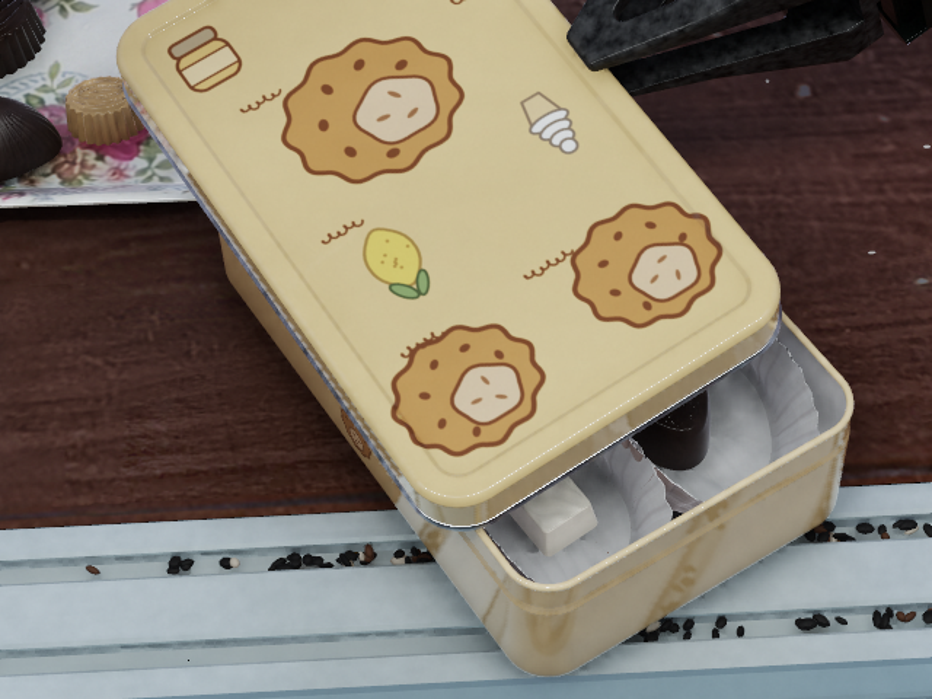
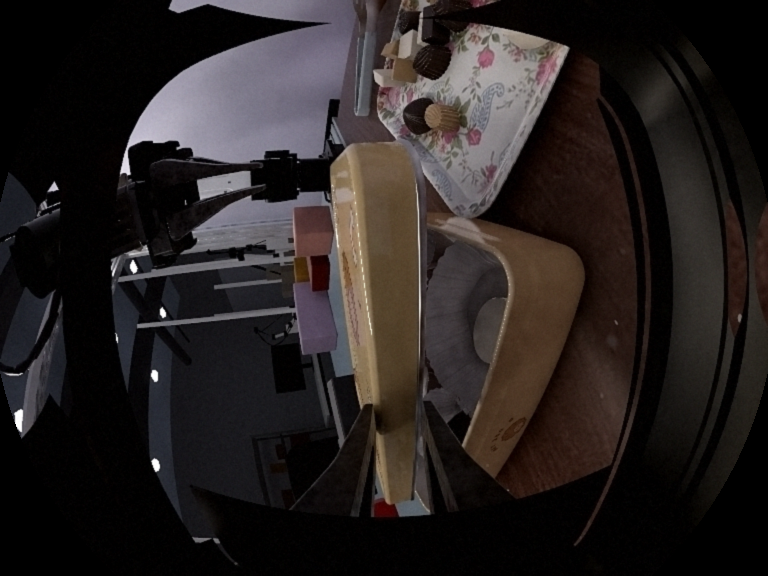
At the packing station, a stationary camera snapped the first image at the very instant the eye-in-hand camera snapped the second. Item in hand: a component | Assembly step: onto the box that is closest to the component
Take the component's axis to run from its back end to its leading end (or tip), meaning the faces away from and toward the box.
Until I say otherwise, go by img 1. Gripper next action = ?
Swing the component's back end 3 degrees right and 8 degrees away from the camera, pivoting on its leading end. Move the component 22 mm right and 21 mm towards the camera. Then guide it straight on.
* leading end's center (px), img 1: (439, 192)
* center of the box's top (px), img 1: (517, 277)
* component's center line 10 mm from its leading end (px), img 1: (436, 174)
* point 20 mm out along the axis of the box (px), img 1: (517, 235)
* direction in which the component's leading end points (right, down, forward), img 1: [0.08, 0.46, 0.88]
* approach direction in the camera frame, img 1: [0.03, 0.58, 0.81]
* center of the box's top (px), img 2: (410, 382)
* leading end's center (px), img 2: (384, 340)
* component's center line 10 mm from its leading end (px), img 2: (366, 344)
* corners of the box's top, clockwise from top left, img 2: (383, 209), (520, 257), (430, 518), (376, 416)
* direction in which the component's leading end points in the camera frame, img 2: [0.97, -0.14, 0.19]
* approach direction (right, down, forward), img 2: [0.94, -0.10, 0.34]
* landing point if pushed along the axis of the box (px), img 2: (409, 336)
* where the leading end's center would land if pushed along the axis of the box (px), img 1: (441, 225)

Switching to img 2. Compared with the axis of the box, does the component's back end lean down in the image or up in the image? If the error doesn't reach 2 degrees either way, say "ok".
ok
